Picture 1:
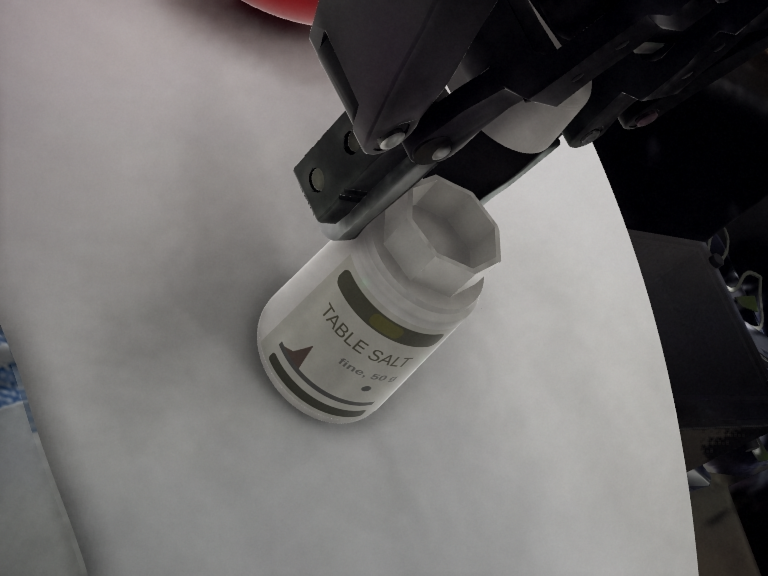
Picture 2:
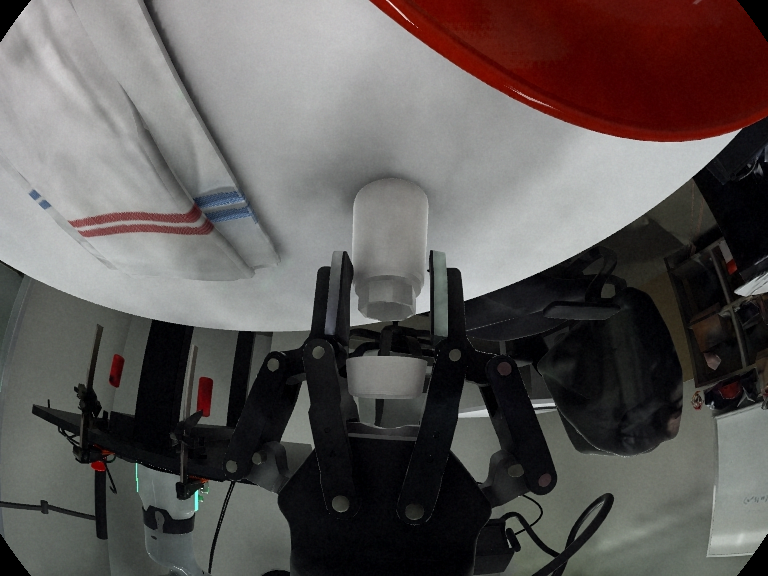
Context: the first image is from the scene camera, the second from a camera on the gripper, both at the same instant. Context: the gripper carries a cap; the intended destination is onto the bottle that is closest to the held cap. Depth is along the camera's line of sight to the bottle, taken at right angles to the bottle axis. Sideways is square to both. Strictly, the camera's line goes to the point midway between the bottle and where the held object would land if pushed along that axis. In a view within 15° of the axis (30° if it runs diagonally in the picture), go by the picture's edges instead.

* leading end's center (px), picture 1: (499,87)
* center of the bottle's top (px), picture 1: (454,222)
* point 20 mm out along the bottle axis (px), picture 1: (507,169)
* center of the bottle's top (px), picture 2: (387,311)
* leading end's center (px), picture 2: (386,362)
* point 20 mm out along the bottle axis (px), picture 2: (386,352)
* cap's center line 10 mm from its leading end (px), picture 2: (385,387)
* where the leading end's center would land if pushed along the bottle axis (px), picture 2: (388,298)
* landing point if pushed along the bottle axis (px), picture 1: (427,168)
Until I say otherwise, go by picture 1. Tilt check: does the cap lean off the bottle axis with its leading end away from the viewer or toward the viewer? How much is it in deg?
2° away
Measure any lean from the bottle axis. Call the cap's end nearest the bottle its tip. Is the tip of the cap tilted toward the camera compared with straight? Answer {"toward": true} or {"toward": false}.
{"toward": false}
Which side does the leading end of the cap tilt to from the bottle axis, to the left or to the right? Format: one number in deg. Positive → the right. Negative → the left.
-4
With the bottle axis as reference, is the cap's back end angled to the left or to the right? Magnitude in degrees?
4° right
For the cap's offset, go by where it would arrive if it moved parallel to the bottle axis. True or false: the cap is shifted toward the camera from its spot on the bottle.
False
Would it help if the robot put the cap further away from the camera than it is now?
No
